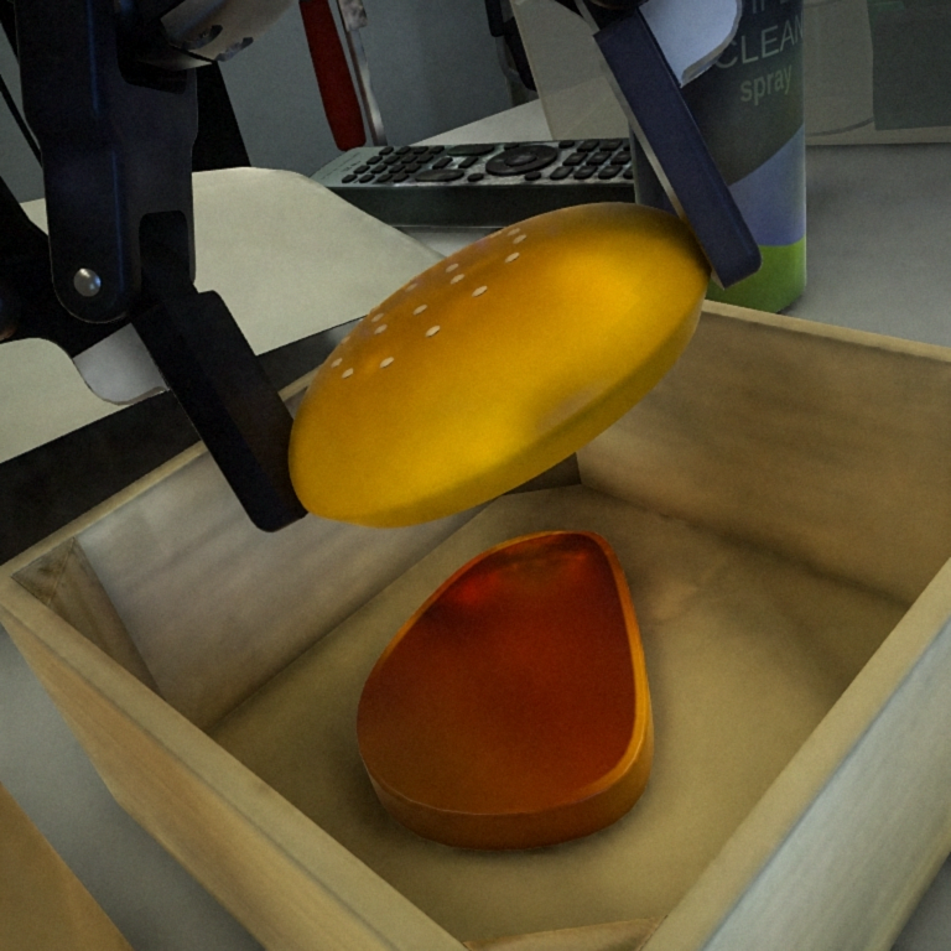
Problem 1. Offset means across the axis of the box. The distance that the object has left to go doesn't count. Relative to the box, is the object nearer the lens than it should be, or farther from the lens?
Farther
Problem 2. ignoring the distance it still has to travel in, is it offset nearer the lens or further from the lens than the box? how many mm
further from the lens, 6.6 mm
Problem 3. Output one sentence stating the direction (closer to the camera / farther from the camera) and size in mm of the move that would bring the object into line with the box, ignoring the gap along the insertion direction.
Move it 6.6 mm closer to the camera.
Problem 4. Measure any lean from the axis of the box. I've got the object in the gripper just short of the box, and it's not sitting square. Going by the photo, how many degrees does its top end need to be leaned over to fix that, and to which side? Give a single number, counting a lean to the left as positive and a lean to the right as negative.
-19°
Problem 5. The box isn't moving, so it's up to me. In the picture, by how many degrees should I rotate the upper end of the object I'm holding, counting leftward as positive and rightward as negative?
-19°
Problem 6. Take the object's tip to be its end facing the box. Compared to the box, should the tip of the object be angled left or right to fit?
Left.
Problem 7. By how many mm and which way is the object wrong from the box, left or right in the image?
1.0 mm right
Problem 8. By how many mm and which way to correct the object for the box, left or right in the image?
1.0 mm left
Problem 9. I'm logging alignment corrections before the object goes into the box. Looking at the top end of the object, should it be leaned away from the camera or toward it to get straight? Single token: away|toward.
toward
